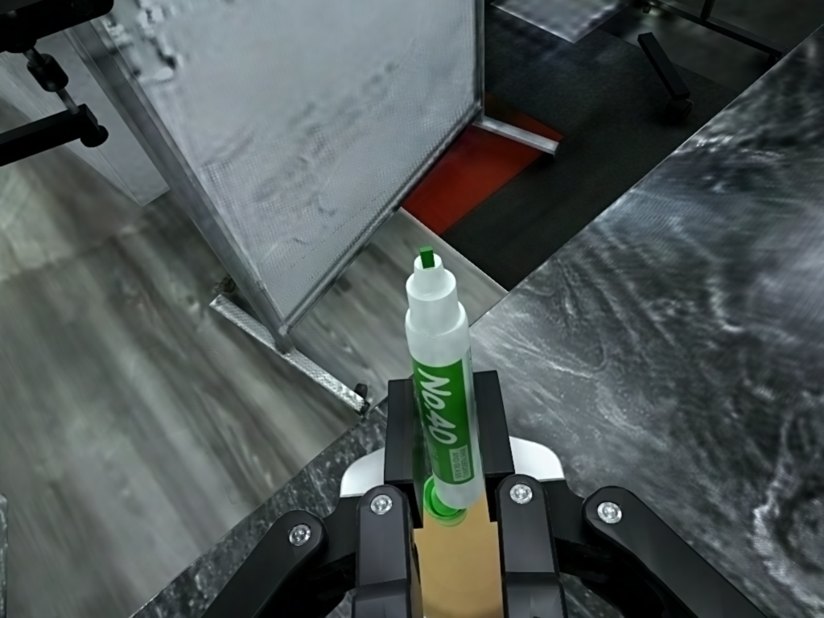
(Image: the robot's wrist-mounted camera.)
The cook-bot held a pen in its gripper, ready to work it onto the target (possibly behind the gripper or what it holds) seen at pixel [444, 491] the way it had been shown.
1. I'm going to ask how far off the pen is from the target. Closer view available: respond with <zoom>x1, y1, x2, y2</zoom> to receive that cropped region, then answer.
<zoom>410, 420, 510, 520</zoom>
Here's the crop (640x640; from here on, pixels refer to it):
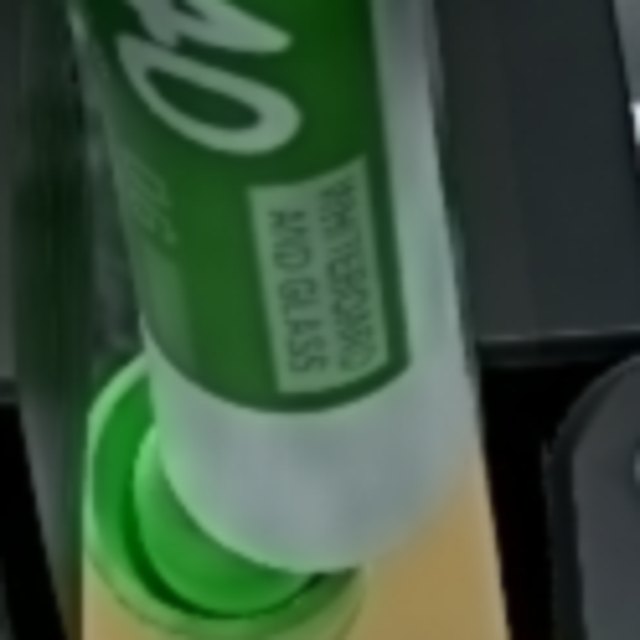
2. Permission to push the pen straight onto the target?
Not yet. Tilt the pen's top 13 degrees toward the bottom of the picture, pivoting on its lower end. Move the pen 5.8 mm left. Then slide it straight on.
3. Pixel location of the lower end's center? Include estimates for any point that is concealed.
[314, 425]
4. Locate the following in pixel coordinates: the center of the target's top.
[219, 457]
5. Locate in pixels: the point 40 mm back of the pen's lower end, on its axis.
[261, 46]
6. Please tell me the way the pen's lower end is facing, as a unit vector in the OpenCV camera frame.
[0.13, 0.70, 0.70]
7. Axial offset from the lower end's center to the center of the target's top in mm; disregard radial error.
Unclear from nearly end-on: roughly 0 to 11 mm. A side view would help.
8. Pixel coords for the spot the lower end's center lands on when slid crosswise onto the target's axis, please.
[215, 442]
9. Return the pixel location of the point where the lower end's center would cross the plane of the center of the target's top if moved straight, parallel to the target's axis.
[317, 440]
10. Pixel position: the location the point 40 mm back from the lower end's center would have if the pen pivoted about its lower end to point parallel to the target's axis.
[276, 217]
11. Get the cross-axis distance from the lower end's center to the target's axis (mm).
5.9 mm
